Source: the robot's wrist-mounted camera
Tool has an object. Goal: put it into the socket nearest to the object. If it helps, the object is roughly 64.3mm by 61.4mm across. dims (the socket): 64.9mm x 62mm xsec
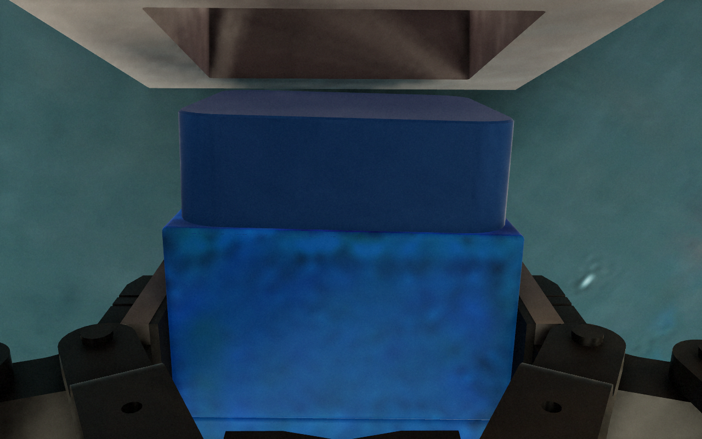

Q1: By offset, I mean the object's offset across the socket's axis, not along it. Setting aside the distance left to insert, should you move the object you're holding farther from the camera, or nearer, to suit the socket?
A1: Nearer

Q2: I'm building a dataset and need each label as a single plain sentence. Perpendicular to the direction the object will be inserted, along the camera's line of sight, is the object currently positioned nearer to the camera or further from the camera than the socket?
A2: It is positioned further from the camera.

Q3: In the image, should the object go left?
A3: Yes

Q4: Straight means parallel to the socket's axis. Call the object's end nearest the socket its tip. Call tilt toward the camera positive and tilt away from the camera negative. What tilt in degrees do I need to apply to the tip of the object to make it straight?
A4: -13°
